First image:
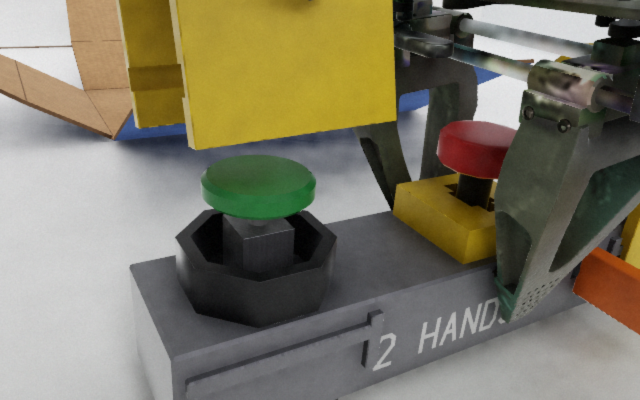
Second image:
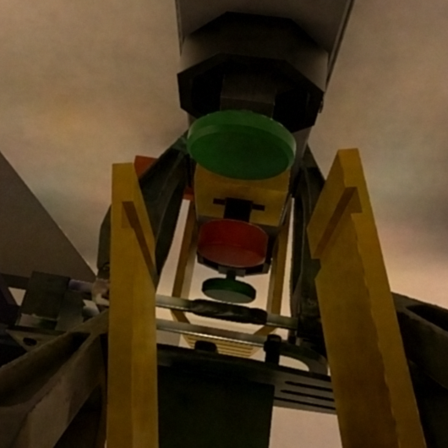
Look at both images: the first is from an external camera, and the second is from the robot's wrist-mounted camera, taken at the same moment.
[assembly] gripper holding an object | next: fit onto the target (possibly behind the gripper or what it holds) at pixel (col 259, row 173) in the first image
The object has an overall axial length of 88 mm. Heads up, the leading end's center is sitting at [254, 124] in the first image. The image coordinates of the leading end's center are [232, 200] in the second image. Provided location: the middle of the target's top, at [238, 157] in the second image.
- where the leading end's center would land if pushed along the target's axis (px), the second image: [239, 155]
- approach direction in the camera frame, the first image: [-0.07, 0.90, 0.43]
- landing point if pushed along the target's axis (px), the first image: [253, 174]
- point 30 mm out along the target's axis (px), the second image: [223, 255]

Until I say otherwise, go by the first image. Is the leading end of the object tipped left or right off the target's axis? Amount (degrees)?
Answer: right, 7°

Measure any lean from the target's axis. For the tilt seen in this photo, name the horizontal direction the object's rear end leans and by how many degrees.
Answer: Left, 7°
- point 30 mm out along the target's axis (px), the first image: [261, 65]

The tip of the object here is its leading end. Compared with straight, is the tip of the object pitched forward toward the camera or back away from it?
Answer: The tip is pitched forward toward the camera.
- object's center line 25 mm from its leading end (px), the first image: [244, 26]
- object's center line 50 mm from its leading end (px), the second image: [251, 391]

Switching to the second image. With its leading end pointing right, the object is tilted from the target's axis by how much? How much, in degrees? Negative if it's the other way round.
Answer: -13

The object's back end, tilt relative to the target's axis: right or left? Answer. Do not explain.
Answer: right
